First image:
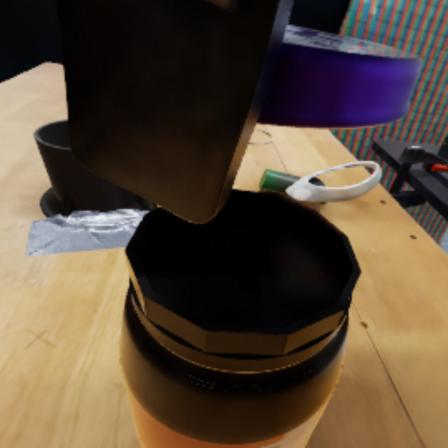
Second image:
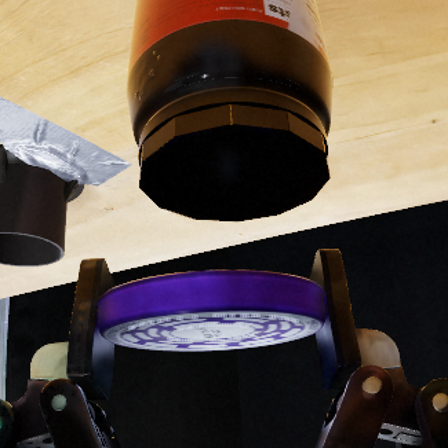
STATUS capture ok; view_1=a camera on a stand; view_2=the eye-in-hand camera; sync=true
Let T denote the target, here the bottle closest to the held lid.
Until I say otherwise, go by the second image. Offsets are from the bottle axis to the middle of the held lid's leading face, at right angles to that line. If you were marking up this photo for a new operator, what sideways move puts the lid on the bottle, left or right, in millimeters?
Right, 8.7 mm
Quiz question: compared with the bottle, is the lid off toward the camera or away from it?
Away from it
